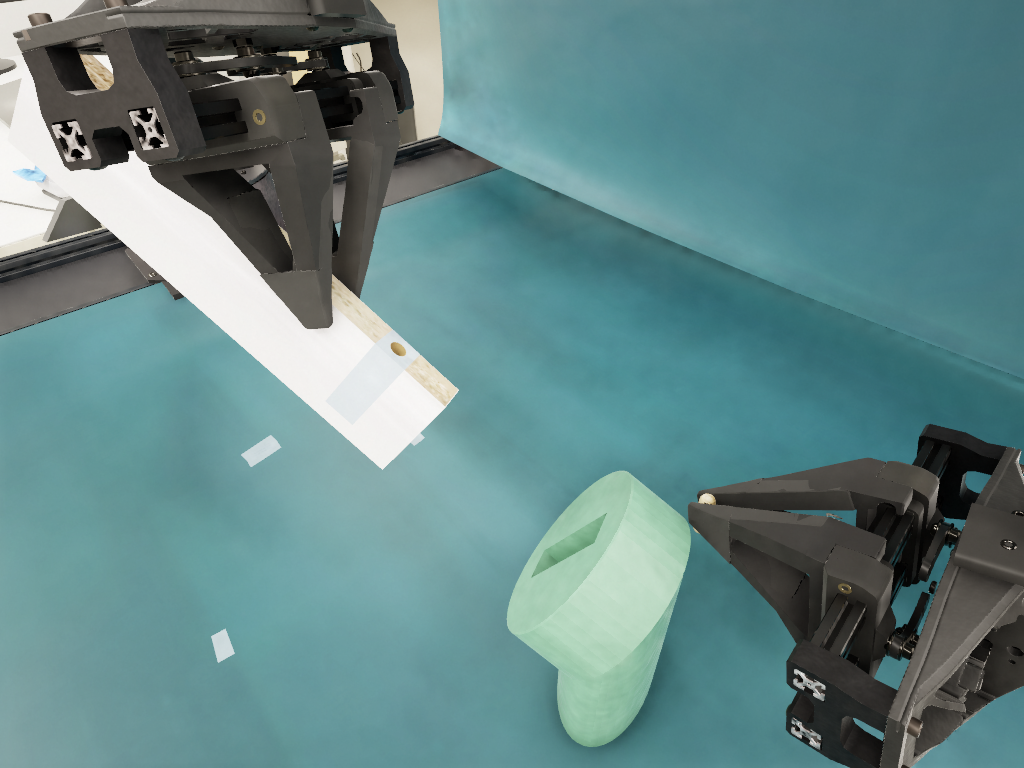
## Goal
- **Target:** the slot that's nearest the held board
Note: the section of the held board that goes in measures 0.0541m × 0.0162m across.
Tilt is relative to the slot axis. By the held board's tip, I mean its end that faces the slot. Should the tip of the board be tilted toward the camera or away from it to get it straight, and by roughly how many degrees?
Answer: Toward the camera, 3°
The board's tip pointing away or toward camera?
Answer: away
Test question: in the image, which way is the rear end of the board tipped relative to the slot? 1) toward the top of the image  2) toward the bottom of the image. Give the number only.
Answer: 1
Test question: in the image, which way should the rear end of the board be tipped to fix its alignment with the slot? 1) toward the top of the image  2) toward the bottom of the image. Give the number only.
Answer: 2
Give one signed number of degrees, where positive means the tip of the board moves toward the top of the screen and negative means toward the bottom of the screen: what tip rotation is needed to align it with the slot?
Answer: 3
